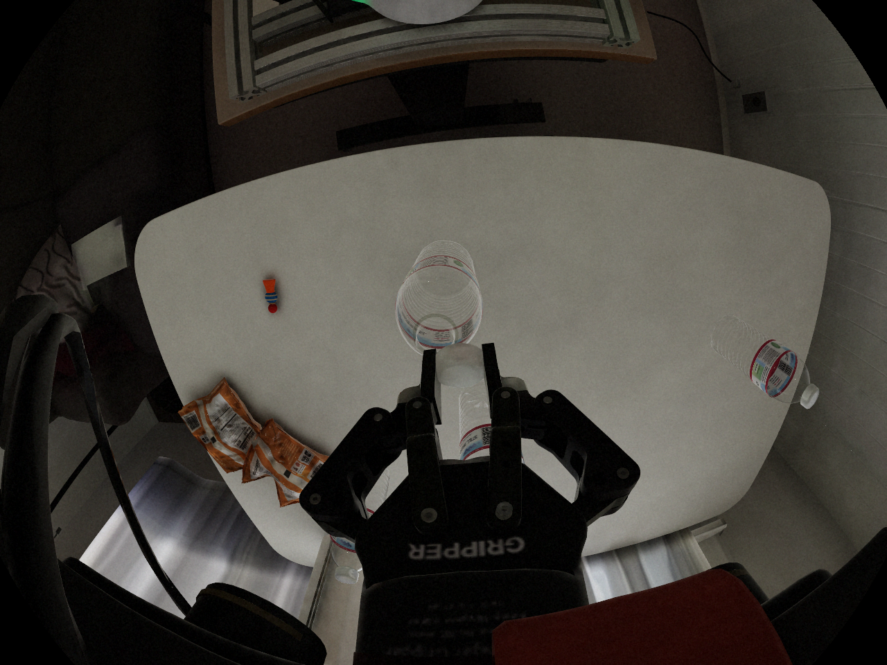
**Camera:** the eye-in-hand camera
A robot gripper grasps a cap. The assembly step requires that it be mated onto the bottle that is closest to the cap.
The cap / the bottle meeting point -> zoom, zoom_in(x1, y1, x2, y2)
zoom_in(360, 290, 520, 450)
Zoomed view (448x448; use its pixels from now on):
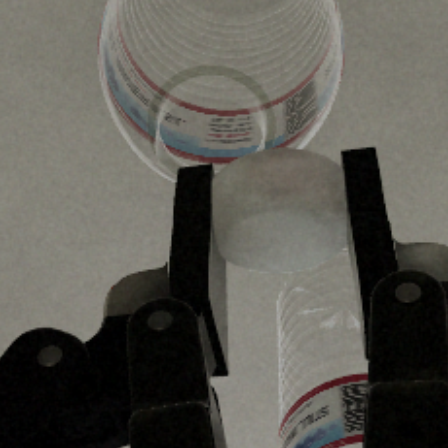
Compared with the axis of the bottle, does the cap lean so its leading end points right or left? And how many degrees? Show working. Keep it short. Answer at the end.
Leading end at [278, 191]
10 mm back along its center line: [282, 232]
If it were straight, that would be at [280, 215]
The difference has a component of 3.0 px right
At about 5.23 px/mm, that's 3.0 / 5.23 = 0.6 mm
Its tail end leans asin(0.6 / 10) = 3° that way, so its leading end points left
Final answer: 3 degrees left
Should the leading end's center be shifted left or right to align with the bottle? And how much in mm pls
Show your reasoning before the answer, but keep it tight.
Leading end at [278, 191], bottle at [209, 146]
Gap along the axis ≈ 8.2 mm
Pushed straight on, it lands at [277, 172]
Its miss has a component of 68.5 px right
Scale that way ≈ 4.88 px/mm
Offset = 68.5 / 4.88 = 14.0 mm
Final answer: 14.0 mm left
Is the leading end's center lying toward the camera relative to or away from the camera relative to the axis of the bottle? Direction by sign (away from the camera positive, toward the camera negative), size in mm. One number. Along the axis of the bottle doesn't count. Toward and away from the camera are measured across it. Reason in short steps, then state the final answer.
Leading end at [278, 191], bottle at [209, 146]
Gap along the axis ≈ 8.2 mm
Pushed straight on, it lands at [277, 172]
Its miss has a component of 25.4 px away from the camera
Scale that way ≈ 4.38 px/mm
Offset = 25.4 / 4.38 = 5.8 mm
Final answer: 5.8
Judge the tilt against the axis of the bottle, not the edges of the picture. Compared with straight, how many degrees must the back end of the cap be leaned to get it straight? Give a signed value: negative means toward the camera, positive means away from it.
-26°
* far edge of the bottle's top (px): [209, 195]
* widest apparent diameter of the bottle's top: 110 px
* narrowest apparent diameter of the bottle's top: 98 px
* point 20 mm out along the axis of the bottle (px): [205, 191]
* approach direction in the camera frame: [0.01, -0.39, 0.92]
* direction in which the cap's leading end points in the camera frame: [-0.04, -0.76, 0.65]
